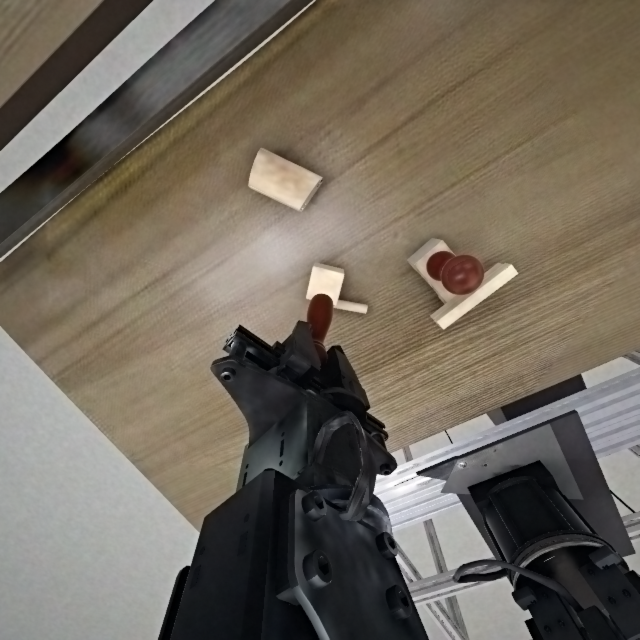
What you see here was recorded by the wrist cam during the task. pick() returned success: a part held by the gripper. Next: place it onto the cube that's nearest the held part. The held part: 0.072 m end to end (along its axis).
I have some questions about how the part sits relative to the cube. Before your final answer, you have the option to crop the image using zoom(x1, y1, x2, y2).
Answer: zoom(280, 260, 400, 380)
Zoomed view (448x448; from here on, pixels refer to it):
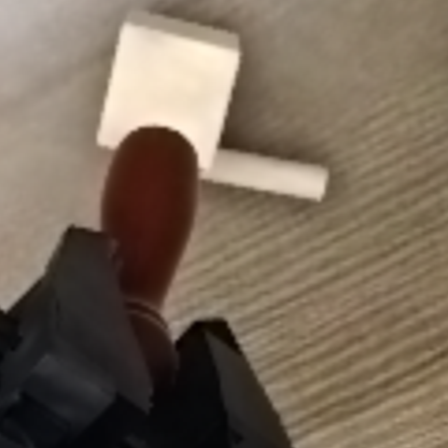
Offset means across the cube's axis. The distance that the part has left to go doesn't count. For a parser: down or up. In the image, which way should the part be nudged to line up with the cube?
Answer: up
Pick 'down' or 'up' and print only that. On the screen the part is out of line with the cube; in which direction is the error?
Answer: down
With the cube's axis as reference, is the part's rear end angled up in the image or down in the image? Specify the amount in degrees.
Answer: down, 15.2 deg
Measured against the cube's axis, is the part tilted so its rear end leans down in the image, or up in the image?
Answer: down
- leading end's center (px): (157, 159)
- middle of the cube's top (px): (167, 100)
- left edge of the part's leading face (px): (115, 158)
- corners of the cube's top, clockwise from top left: (121, 24), (242, 52), (211, 173), (95, 145)
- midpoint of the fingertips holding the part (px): (118, 321)
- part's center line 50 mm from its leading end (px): (130, 311)
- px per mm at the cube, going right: 4.2
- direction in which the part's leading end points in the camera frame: [0.10, -0.56, 0.82]
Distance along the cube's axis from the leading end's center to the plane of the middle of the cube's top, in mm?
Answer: Can't tell exactly when looking along the axis: roughly 21 to 49 mm. A side view would settle it.
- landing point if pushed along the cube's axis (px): (164, 117)
